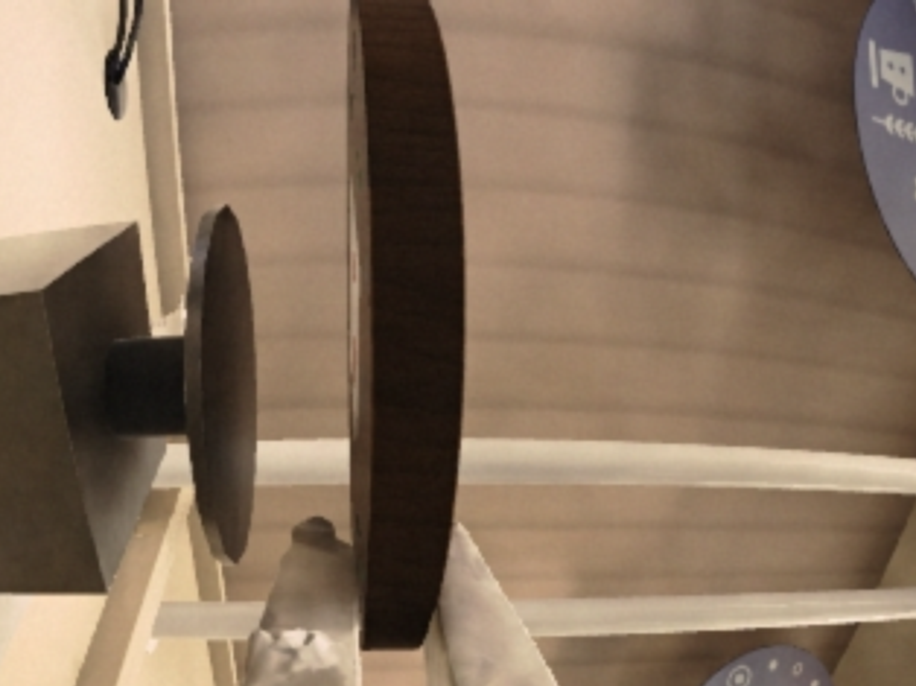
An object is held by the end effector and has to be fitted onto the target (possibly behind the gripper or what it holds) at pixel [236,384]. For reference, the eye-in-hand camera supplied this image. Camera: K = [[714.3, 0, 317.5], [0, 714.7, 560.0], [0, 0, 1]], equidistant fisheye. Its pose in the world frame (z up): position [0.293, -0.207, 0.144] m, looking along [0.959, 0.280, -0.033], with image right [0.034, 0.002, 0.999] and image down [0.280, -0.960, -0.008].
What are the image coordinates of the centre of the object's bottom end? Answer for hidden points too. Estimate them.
(354, 316)

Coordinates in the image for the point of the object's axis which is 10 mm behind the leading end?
(402, 317)

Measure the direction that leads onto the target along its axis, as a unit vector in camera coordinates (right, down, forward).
[-1.00, 0.01, 0.03]

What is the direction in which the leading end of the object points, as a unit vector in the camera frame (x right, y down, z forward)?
[-1.00, 0.01, 0.02]

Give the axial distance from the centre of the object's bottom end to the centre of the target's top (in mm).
25 mm

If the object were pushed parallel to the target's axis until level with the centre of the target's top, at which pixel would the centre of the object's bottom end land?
(233, 320)

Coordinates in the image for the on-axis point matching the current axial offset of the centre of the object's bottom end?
(354, 382)

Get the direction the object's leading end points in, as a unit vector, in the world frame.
[-0.01, 0.00, -1.00]

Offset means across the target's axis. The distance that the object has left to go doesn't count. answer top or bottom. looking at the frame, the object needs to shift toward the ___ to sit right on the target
bottom

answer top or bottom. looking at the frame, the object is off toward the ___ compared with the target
top

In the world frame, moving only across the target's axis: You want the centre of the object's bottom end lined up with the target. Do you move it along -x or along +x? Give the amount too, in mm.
+x, 9 mm

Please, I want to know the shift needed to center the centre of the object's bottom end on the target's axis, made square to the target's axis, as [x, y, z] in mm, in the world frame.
[8.9, -10.7, 0.0]

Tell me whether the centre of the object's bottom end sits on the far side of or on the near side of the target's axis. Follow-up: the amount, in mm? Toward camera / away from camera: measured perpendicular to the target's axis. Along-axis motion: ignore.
Can't tell exactly from this view: somewhere between 5 mm to the near side and 12 mm to the far side. I'd look again from closer, or from another side.

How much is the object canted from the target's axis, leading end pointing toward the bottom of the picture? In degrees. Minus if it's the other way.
0

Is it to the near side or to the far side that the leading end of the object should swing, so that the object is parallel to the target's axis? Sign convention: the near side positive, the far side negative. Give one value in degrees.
-1

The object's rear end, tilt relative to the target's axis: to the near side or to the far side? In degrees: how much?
Far side, 1°
